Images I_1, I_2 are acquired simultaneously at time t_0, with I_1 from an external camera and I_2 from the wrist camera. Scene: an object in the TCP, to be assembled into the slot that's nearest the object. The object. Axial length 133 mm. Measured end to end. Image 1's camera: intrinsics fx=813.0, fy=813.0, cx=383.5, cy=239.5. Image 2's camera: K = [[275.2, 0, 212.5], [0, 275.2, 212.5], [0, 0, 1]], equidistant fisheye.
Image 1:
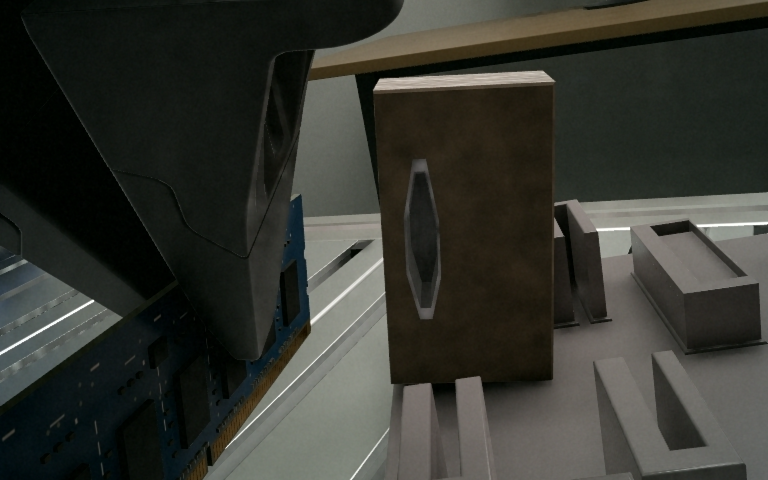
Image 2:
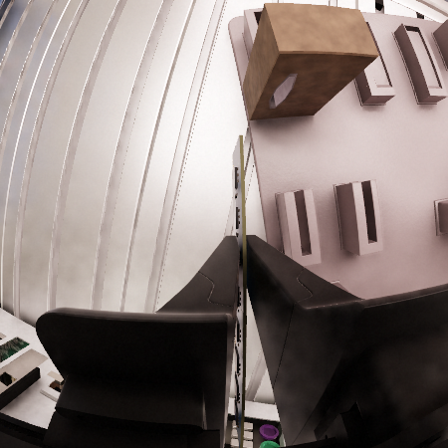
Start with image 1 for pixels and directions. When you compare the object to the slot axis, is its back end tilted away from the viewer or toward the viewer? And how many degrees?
0°
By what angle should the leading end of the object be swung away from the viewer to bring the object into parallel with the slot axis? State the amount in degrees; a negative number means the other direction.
0
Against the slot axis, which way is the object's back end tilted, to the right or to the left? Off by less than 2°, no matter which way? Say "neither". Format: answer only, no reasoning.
Left
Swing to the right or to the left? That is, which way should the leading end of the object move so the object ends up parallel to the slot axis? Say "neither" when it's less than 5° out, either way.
Left
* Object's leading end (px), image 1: (303, 264)
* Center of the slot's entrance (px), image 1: (422, 241)
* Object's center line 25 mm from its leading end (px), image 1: (264, 305)
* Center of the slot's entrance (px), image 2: (281, 93)
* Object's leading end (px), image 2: (236, 146)
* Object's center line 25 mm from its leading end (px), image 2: (238, 208)
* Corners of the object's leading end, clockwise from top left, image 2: (239, 134), (242, 134), (234, 155), (232, 155)
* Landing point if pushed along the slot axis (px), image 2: (228, 95)
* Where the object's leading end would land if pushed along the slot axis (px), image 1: (318, 231)
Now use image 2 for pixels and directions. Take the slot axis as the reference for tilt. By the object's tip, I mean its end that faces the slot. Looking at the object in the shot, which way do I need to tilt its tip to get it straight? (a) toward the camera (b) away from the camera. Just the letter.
a
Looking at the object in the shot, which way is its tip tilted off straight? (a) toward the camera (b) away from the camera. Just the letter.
b
